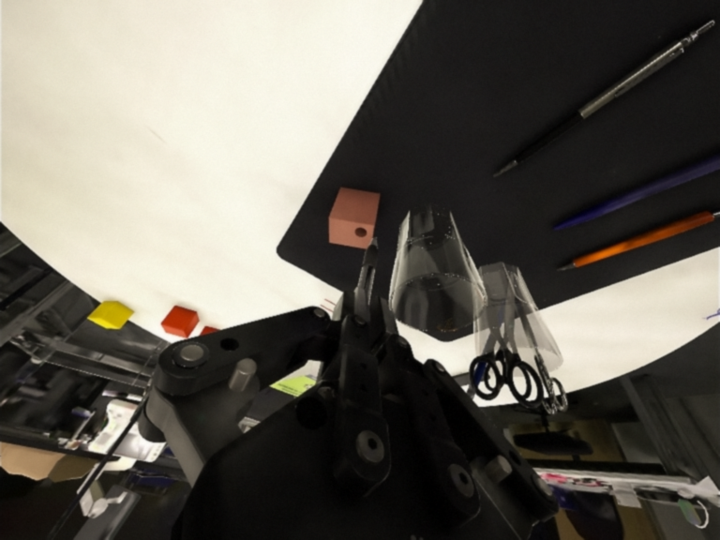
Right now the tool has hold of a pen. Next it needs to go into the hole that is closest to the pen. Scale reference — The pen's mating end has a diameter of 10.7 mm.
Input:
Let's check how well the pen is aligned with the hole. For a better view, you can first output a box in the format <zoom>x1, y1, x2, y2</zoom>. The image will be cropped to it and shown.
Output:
<zoom>300, 180, 410, 290</zoom>
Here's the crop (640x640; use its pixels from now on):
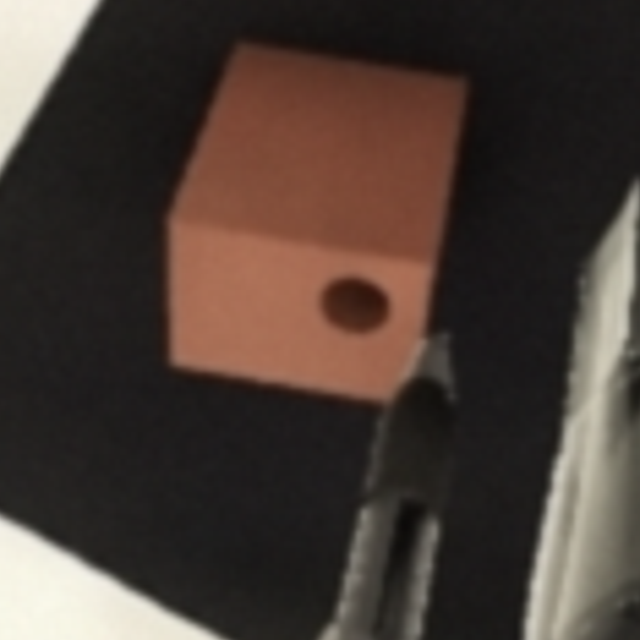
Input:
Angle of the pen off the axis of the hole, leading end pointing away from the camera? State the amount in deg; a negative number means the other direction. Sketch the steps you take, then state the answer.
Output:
Leading end at x=435, y=342
50 mm back along its center line: x=387, y=580
If it were straight, that would be at x=388, y=606
The difference has a component of 23.6 px toward the camera
At about 5.01 px/mm, that's 23.6 / 5.01 = 4.7 mm
Its rear end leans asin(4.7 / 50) = 5° that way, so its leading end points away from the camera
Answer: 5
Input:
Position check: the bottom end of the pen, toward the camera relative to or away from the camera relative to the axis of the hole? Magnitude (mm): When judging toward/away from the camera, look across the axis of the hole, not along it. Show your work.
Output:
Leading end at x=435, y=342, hole at x=354, y=305
Gap along the axis ≈ 24.7 mm
Pushed straight in, it lands at x=454, y=239
Its miss has a component of 84.8 px toward the camera
Scale that way ≈ 4.81 px/mm
Offset = 84.8 / 4.81 = 17.6 mm
Answer: Toward, 17.6 mm
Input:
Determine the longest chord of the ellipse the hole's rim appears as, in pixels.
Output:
71 px
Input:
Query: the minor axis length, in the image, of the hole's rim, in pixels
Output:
54 px
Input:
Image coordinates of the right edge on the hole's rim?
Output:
x=389, y=313
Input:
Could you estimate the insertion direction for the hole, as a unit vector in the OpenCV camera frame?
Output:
[0.16, -0.74, 0.65]
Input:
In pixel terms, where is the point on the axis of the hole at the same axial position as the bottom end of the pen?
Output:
x=330, y=406
